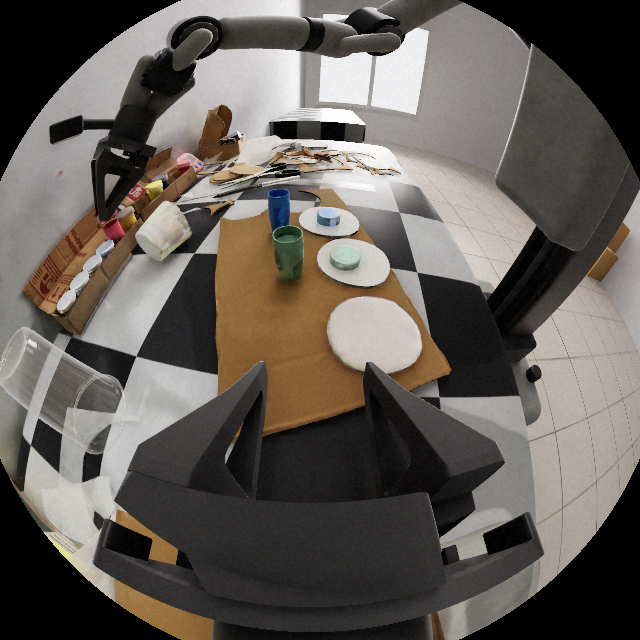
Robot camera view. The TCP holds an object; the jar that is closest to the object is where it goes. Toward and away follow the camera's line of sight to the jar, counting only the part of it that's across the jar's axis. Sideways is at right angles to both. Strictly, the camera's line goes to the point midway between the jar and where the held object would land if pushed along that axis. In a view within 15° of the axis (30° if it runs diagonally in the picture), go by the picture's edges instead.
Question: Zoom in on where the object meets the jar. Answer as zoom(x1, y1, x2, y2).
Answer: zoom(80, 160, 180, 260)
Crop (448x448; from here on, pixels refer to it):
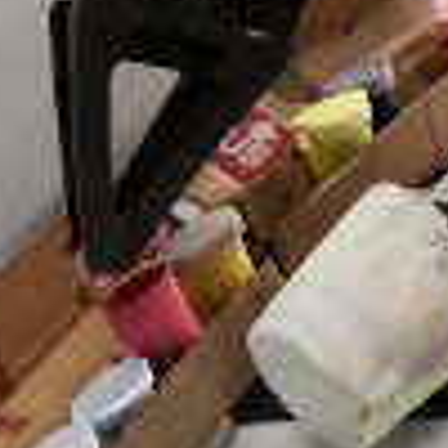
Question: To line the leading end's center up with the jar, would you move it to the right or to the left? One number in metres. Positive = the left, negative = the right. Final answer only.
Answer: 0.0019
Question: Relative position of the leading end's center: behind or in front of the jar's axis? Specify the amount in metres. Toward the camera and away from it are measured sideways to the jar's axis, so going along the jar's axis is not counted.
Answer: Can't tell exactly from this view: somewhere between 0.0110 m in front and 0.0100 m behind. A closer look or another angle would help.
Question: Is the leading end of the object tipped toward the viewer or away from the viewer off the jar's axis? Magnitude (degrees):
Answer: 1.3° away
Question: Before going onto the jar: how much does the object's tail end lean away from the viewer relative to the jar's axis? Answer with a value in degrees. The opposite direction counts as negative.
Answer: -1.3
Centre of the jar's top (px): (133, 288)
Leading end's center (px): (125, 257)
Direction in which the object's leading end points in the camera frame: [-0.05, 0.57, 0.82]
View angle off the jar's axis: 73.0°
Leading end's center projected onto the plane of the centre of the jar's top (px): (137, 281)
